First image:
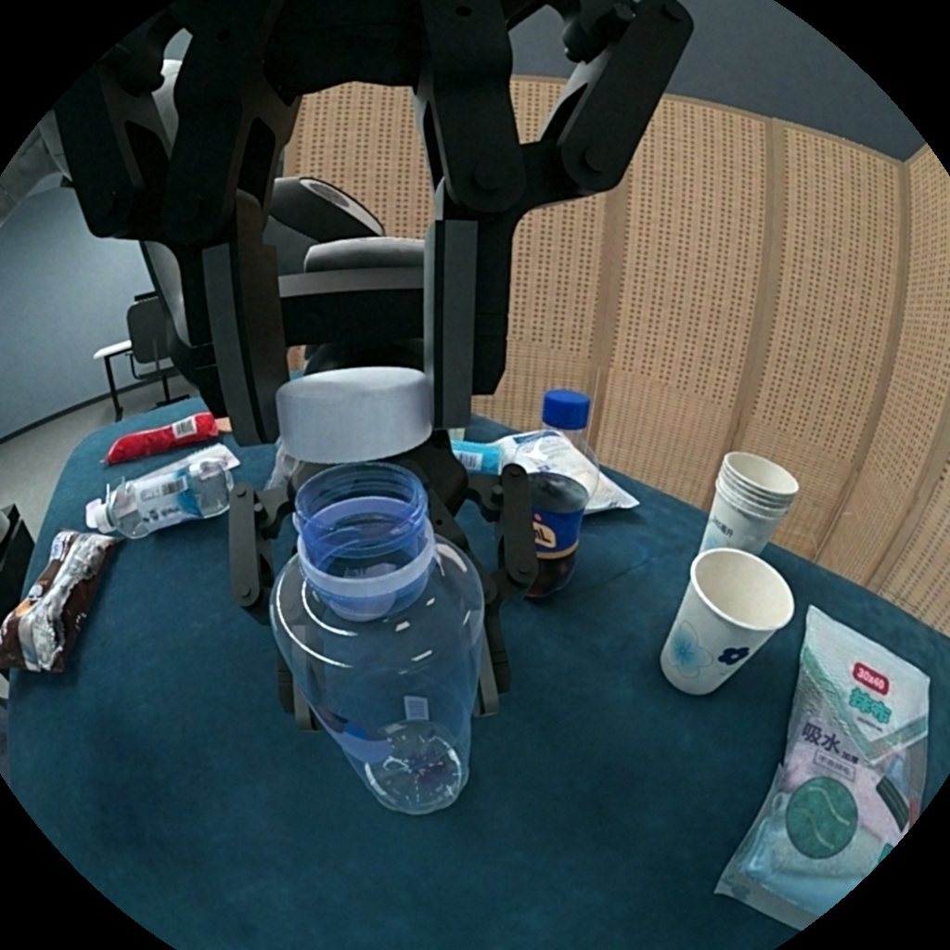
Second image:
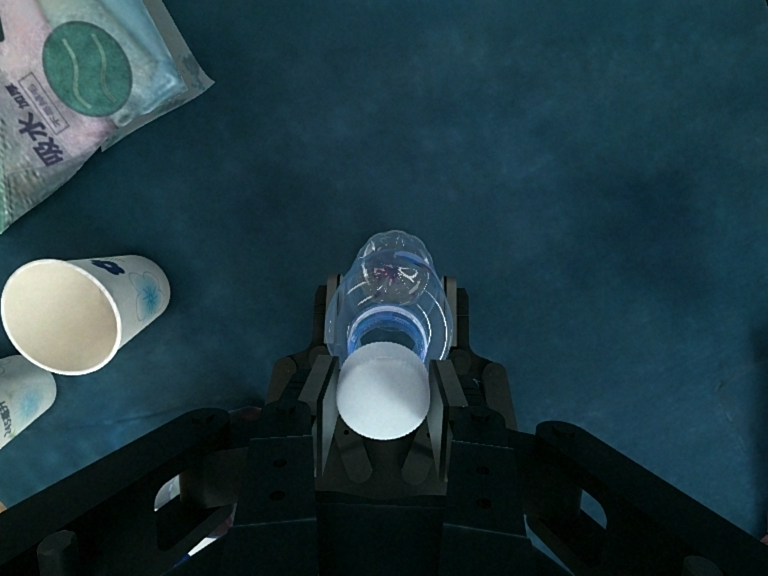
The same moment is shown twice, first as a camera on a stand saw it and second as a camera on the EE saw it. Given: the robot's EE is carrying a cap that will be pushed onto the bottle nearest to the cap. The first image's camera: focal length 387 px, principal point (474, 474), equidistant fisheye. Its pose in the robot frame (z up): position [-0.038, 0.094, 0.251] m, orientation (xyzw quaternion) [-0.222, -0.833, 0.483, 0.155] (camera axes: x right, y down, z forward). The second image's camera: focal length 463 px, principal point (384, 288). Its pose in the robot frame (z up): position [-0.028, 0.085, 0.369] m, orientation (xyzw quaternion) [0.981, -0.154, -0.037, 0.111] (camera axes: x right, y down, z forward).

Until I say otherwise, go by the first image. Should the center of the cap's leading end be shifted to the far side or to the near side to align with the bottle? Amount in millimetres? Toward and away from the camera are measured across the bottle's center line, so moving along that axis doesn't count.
near side, 5 mm
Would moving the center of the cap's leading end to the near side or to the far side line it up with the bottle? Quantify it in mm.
near side, 5 mm
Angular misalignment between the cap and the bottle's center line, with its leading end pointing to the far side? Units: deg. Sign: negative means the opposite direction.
-5
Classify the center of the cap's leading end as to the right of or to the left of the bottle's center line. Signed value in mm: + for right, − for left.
1
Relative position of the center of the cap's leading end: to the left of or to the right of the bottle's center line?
right
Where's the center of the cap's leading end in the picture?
(356, 434)
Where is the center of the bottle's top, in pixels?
(358, 491)
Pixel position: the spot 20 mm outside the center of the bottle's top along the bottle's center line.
(349, 399)
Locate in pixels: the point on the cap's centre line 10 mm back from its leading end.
(352, 387)
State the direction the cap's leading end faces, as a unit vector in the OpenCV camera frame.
[-0.01, 0.91, 0.41]
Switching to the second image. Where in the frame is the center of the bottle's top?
(386, 357)
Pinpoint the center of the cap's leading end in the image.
(383, 382)
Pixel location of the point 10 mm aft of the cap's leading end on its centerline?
(383, 397)
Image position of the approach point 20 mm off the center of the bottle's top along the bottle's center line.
(384, 380)
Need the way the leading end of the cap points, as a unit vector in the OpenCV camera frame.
[0.02, -0.31, 0.95]
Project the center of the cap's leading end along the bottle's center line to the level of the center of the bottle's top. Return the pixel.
(384, 370)
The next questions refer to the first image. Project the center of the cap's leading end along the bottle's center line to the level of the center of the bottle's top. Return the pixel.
(361, 479)
